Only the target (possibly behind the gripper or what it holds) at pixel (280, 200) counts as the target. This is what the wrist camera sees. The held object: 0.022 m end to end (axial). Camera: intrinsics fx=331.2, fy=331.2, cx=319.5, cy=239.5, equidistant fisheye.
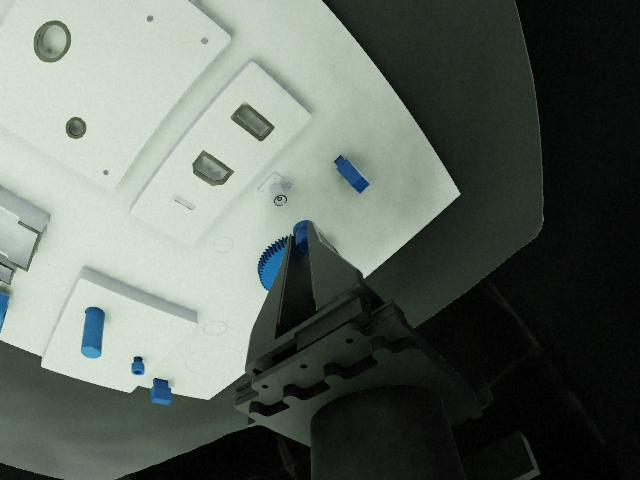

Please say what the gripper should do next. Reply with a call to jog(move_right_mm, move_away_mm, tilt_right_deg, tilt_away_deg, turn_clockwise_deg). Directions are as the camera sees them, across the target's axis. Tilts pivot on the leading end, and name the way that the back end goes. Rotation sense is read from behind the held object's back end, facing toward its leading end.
jog(-6.1, -12.2, 7, 2, 0)
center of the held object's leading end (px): (304, 229)
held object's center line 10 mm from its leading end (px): (307, 240)
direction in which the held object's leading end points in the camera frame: [-0.20, -0.65, 0.73]
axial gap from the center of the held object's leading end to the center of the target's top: 19.5 mm
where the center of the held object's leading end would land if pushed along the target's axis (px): (295, 210)
